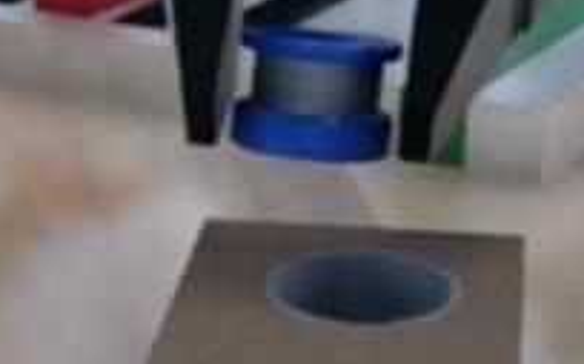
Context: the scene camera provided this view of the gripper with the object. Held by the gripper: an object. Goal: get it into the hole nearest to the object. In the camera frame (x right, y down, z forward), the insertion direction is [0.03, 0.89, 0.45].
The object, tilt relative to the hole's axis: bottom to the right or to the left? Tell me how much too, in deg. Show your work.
Bottom at (308, 148)
10 mm back along its center line: (318, 68)
If it were straight, that would be at (311, 71)
The difference has a component of 6.8 px to the right
At about 8.19 px/mm, that's 6.8 / 8.19 = 0.8 mm
Its back end leans asin(0.8 / 10) = 5° that way, so its bottom points to the left
So: 5° left
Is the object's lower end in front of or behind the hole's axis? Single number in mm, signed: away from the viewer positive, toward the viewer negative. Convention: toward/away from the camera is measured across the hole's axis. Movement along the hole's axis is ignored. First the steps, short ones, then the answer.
Bottom at (308, 148), hole at (362, 287)
Gap along the axis ≈ 16.2 mm
Pushed straight in, it lands at (304, 268)
Its miss has a component of 17.4 px away from the viewer
Scale that way ≈ 3.05 px/mm
Offset = 17.4 / 3.05 = 5.7 mm
So: 5.7
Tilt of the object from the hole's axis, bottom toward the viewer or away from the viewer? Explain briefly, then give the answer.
Bottom at (308, 148)
10 mm back along its center line: (318, 68)
If it were straight, that would be at (311, 71)
The difference has a component of 4.3 px away from the viewer
At about 2.43 px/mm, that's 4.3 / 2.43 = 1.8 mm
Its back end leans asin(1.8 / 10) = 10° that way, so its bottom points toward the viewer
So: Toward
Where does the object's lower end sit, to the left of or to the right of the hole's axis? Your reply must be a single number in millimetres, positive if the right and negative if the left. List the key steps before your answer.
Bottom at (308, 148), hole at (362, 287)
Gap along the axis ≈ 16.2 mm
Pushed straight in, it lands at (304, 268)
Its miss has a component of 59.0 px to the left
Scale that way ≈ 7.96 px/mm
Offset = 59.0 / 7.96 = 7.4 mm
So: -7.4
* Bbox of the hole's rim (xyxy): [273, 253, 453, 323]
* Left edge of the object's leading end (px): (228, 140)
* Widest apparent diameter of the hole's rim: 180 px
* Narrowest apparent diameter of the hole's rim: 70 px
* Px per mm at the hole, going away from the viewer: 3.1
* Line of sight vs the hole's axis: 67°
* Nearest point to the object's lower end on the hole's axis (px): (368, 165)
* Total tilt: 11°
